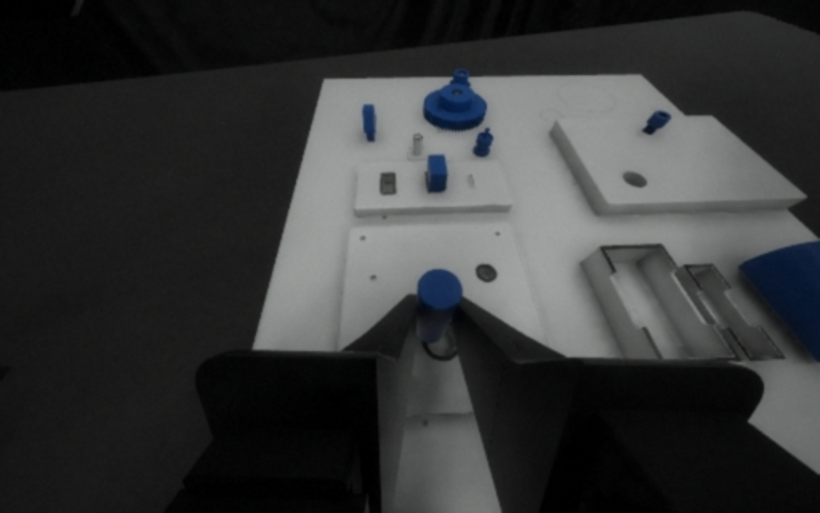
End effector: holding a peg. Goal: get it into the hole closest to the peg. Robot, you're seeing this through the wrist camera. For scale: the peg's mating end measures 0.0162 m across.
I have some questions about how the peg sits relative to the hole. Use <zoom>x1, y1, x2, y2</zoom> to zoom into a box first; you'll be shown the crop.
<zoom>340, 250, 510, 420</zoom>
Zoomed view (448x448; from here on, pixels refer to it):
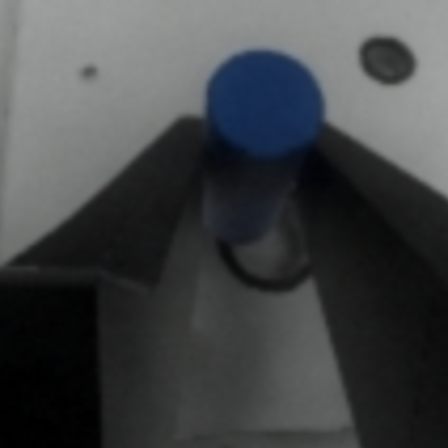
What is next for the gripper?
Shift the peg 6.4 mm to the right and 5.1 mm toward the bottom of the picture. Then slide it straight in.
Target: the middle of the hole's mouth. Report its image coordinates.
[270, 234]
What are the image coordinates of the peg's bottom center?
[238, 204]
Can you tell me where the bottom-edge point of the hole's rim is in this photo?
[273, 280]
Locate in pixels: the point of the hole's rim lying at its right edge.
[313, 234]
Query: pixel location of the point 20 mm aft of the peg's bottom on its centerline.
[246, 171]
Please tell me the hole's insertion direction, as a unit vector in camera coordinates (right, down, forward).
[-0.01, 0.51, 0.86]
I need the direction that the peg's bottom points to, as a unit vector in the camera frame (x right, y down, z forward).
[0.00, 0.53, 0.85]
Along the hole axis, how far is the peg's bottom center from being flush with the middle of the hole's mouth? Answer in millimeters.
Hard to tell when looking along the axis: probably 1 to 16 mm. A look from the side would help.
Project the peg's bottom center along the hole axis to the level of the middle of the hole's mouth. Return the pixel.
[237, 208]
